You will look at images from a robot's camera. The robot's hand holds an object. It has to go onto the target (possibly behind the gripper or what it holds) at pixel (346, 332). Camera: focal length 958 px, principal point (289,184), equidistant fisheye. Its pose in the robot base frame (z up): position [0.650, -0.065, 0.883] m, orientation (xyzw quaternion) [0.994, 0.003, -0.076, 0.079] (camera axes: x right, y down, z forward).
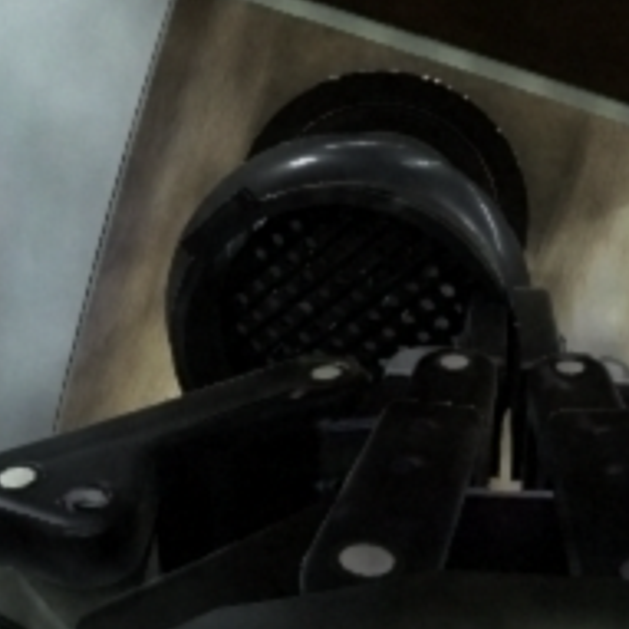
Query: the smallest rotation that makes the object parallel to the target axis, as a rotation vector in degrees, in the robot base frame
[-7, 12, 0]
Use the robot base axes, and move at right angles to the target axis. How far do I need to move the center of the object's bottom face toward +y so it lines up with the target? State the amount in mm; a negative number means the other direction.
-6
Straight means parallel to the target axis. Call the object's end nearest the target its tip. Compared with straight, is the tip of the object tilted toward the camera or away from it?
The tip is tilted 10° toward the camera.
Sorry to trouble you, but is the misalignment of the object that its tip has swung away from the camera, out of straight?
No
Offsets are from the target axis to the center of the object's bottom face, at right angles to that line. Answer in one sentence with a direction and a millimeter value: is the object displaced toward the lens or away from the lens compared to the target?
It is displaced 7 mm toward the lens.
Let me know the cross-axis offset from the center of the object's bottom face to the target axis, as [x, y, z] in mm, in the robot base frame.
[-3.4, -5.8, 0.0]
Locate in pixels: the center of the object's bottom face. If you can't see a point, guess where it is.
(358,324)
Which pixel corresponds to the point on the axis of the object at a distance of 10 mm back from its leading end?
(343,344)
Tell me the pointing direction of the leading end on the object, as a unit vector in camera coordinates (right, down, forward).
[0.35, -0.27, 0.90]
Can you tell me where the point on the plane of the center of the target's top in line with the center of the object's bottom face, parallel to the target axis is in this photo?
(362,307)
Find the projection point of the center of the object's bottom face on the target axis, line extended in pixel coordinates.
(341,350)
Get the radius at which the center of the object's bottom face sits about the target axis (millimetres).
7
